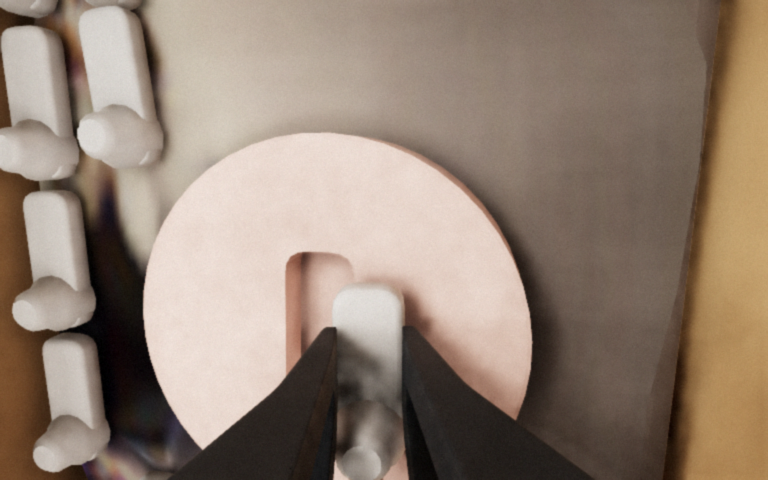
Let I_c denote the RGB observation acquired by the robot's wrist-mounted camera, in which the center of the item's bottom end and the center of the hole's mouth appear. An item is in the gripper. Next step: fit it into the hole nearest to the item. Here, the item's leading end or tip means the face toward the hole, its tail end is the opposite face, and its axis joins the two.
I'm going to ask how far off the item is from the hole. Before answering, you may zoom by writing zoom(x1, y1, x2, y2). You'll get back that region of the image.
zoom(200, 110, 570, 480)
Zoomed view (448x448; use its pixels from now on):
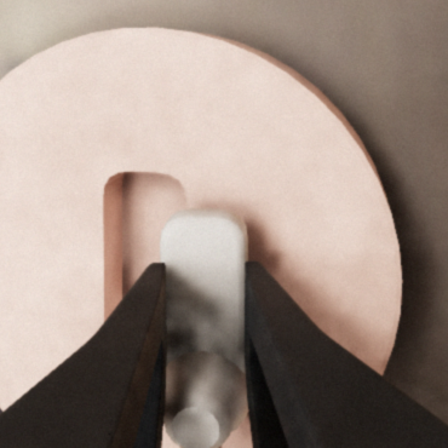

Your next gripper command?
Swing the item's tail end 5.3° to the left, pivoting on its leading end. Shift the item 15 mm to the left and 4 mm toward the top of the picture. Then slide it straight in.
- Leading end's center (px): (208, 312)
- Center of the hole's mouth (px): (146, 278)
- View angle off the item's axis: 26.8°
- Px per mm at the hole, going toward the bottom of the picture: 4.2
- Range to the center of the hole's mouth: 13.4 cm
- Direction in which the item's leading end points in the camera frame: [0.11, -0.18, 0.98]
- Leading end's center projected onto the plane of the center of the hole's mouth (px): (214, 301)
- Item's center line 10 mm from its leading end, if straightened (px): (196, 335)
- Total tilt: 5.3°
